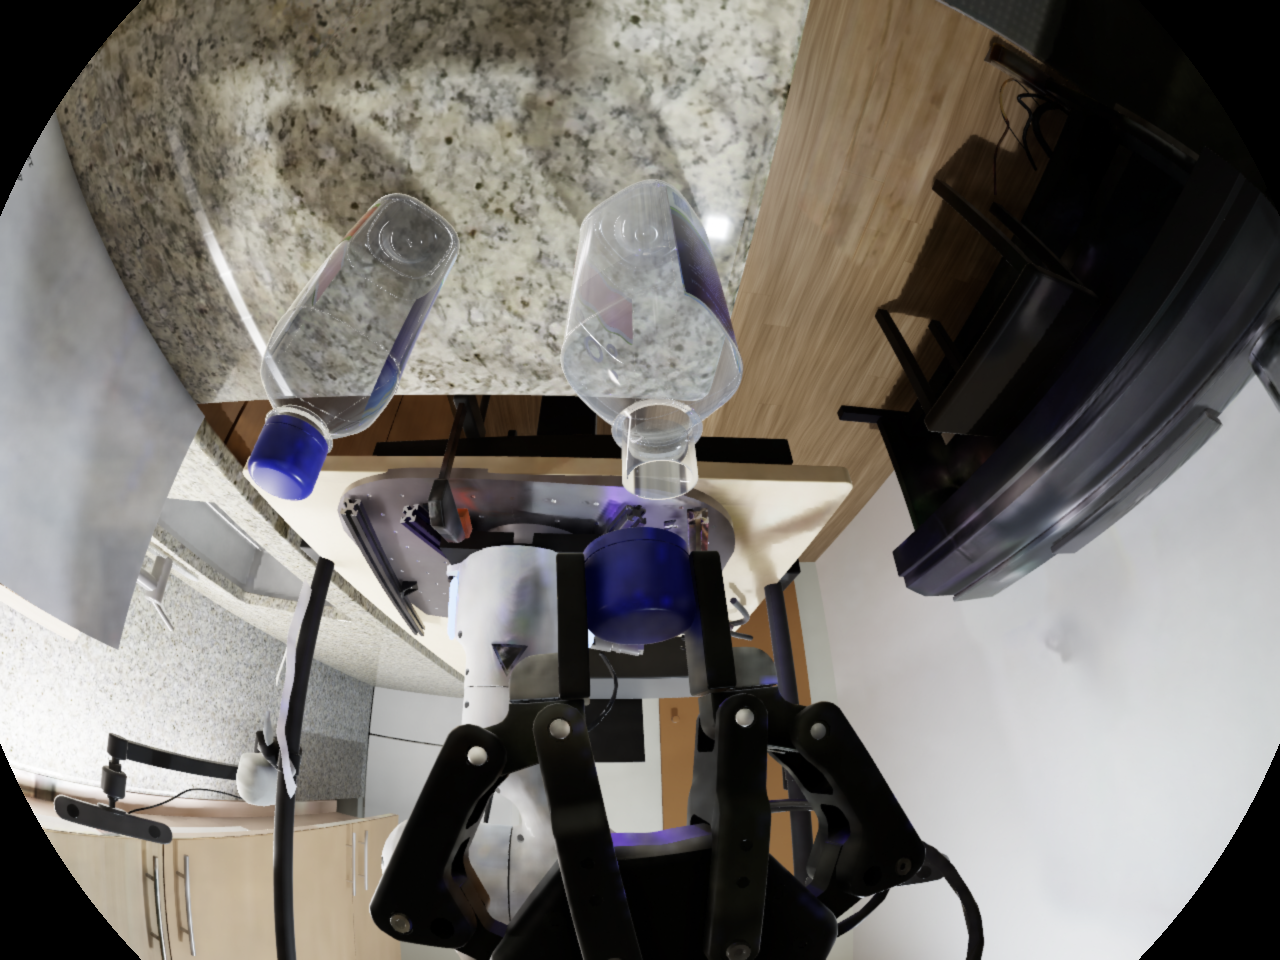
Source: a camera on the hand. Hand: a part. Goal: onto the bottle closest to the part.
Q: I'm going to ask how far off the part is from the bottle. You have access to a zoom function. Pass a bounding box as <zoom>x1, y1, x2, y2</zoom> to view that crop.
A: <zoom>450, 340, 810, 700</zoom>
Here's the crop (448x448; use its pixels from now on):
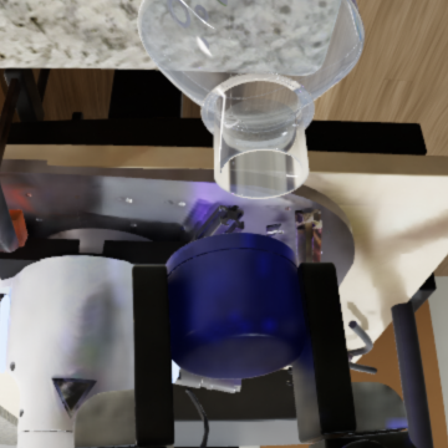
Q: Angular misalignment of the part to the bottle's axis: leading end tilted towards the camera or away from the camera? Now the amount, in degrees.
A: away, 7°
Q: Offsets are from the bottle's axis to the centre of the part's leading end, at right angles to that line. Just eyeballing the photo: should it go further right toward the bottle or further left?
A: It should go further right.
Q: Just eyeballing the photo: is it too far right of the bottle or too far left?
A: It's too far left.
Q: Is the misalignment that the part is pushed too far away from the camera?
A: No
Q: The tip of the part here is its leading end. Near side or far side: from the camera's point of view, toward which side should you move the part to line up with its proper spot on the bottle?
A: Far side
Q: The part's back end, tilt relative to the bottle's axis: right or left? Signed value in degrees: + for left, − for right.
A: -4
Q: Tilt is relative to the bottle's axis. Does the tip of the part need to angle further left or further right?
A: Further right
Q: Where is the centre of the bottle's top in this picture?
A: (261, 174)
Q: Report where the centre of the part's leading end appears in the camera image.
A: (231, 269)
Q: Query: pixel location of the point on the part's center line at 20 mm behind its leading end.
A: (238, 349)
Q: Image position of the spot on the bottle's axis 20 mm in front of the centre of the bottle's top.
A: (265, 241)
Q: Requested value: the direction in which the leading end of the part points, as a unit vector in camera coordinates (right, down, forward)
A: [-0.08, -0.76, 0.64]
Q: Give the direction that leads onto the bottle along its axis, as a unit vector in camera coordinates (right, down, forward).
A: [-0.02, -0.83, 0.55]
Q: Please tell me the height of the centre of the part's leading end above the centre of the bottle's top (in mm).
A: 30.5 mm
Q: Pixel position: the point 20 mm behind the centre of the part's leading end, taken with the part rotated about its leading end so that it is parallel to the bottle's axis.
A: (232, 353)
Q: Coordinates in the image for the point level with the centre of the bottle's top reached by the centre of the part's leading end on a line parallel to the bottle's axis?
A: (229, 160)
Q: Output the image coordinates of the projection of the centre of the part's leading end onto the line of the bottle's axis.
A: (267, 280)
